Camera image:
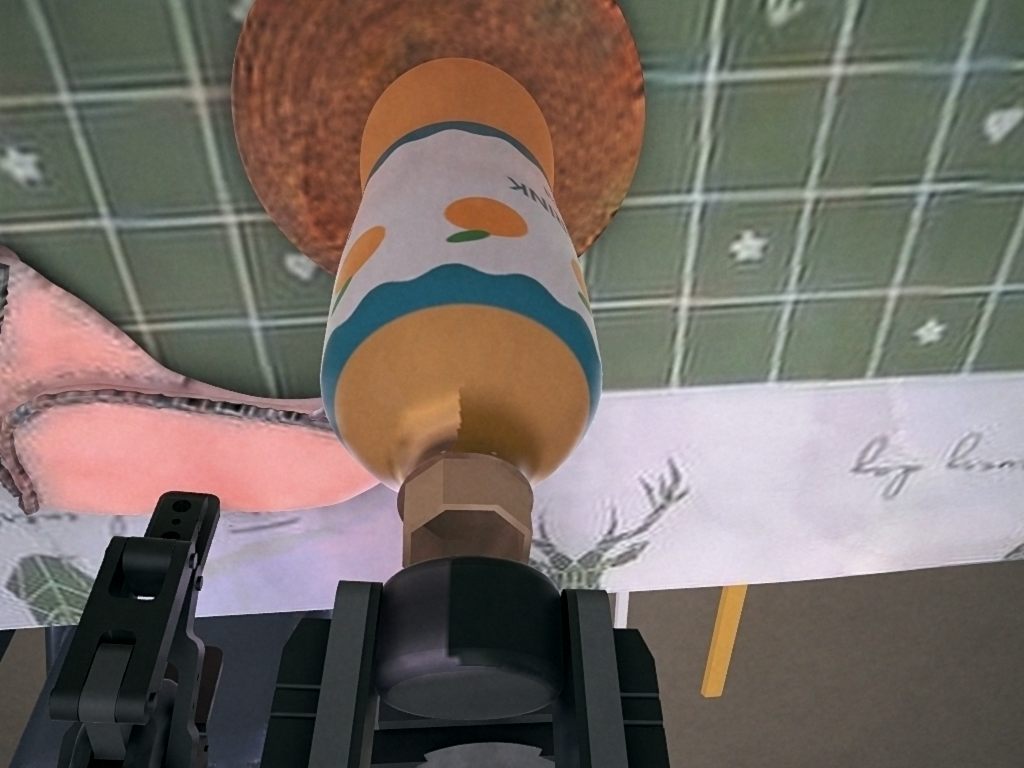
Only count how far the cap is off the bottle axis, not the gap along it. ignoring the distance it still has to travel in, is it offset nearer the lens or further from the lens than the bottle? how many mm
nearer the lens, 3 mm
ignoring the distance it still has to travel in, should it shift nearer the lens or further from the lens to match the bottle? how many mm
further from the lens, 3 mm
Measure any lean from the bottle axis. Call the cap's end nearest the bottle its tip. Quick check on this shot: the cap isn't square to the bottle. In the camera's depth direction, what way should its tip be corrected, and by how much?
Away from the camera, 15°
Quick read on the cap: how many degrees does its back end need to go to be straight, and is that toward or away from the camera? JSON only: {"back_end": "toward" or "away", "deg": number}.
{"back_end": "toward", "deg": 15}
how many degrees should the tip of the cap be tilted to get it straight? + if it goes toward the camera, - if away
-15°
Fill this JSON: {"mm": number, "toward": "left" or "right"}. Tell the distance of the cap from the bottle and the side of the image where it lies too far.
{"mm": 1, "toward": "right"}
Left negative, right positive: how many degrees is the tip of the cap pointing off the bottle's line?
2°
